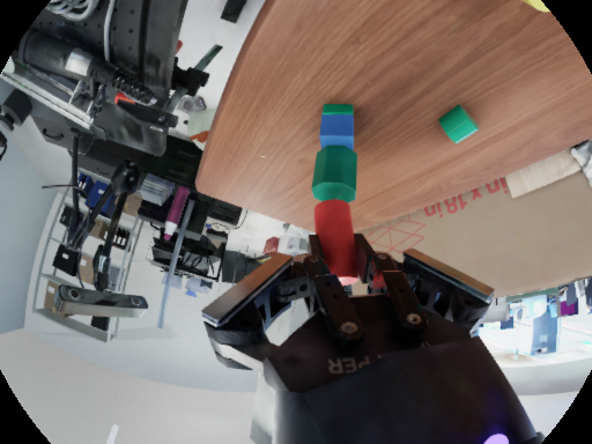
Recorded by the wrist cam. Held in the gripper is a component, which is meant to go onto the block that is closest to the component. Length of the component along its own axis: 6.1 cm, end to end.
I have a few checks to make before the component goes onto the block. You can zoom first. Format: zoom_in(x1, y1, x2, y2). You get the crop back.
zoom_in(280, 150, 420, 290)
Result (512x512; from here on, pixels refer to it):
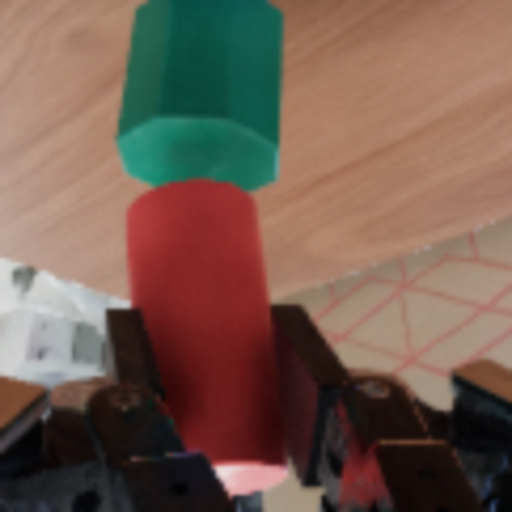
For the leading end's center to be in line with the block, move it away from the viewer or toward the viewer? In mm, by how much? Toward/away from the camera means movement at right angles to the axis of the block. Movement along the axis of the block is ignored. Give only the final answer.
Away, 1.5 mm
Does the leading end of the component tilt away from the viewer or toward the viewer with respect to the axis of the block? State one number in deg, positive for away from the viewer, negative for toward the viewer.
5
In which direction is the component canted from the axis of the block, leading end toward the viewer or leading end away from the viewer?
Away
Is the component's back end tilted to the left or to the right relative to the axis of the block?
Right
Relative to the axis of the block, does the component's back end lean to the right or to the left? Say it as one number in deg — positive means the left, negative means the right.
-9
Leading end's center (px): (191, 214)
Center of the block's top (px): (198, 162)
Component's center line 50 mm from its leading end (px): (209, 430)
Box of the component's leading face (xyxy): [125, 177, 257, 247]
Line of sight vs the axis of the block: 60°
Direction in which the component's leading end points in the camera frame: [0.00, -0.88, 0.47]
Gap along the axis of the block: 14.3 mm
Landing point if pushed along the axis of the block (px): (196, 159)
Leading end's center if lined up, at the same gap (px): (194, 217)
